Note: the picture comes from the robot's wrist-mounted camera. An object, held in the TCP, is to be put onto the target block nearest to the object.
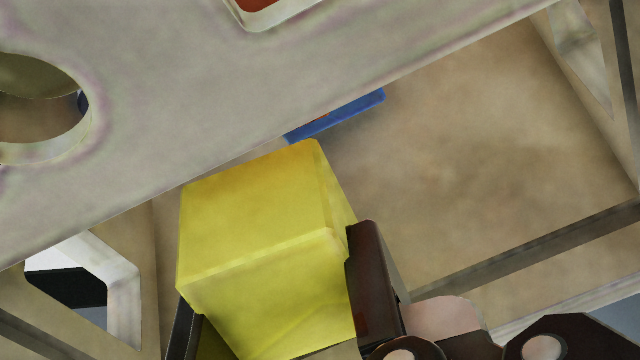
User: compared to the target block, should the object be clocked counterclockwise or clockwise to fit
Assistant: counterclockwise

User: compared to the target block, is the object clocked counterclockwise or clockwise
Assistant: clockwise

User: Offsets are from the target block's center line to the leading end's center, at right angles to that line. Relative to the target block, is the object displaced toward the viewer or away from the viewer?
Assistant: Toward the viewer

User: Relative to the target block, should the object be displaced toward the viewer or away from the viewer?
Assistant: Away from the viewer

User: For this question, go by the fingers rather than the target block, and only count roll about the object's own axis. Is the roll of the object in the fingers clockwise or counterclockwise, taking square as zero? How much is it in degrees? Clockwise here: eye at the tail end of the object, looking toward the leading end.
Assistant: 1° clockwise

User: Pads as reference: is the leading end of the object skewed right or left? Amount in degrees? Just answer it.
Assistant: 0°

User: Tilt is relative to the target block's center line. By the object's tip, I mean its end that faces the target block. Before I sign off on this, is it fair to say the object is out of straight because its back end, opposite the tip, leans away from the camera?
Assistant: No

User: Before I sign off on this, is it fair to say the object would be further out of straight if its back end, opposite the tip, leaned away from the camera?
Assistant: No

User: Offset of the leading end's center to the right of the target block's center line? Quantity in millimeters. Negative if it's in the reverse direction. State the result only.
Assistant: -15.7

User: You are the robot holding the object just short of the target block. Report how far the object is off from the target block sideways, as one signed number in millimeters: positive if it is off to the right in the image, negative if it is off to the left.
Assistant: -15.7 mm

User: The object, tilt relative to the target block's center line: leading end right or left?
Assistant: right

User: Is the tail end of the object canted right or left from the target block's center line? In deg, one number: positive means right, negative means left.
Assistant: -3
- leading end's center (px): [275, 210]
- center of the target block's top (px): [316, 90]
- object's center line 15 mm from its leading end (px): [280, 259]
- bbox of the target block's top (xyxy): [236, 23, 389, 148]
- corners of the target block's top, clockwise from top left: [236, 77], [347, 23], [389, 102], [289, 148]
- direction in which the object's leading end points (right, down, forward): [-0.11, -0.62, 0.77]
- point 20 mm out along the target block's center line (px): [332, 147]
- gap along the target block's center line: 36.1 mm
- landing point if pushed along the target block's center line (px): [253, 97]
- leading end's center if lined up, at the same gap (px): [347, 200]
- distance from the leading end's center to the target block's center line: 15.9 mm
